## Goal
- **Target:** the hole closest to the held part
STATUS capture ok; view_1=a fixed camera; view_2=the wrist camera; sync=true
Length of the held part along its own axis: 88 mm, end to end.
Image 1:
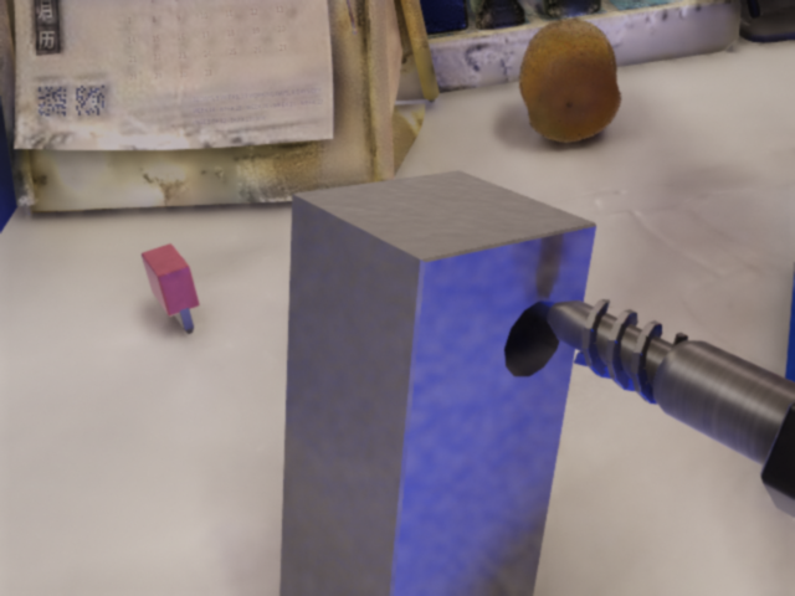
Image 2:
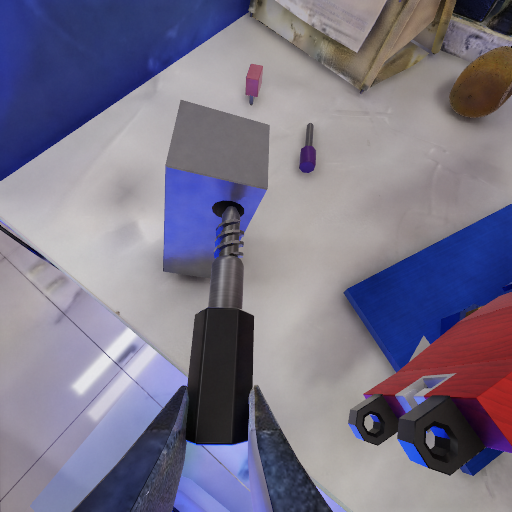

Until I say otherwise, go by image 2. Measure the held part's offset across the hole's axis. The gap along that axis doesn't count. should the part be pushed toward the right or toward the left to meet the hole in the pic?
toward the left
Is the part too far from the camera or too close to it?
Too close to the camera, by 6.4 mm.
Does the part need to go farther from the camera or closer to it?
Farther from the camera, by 6.4 mm.
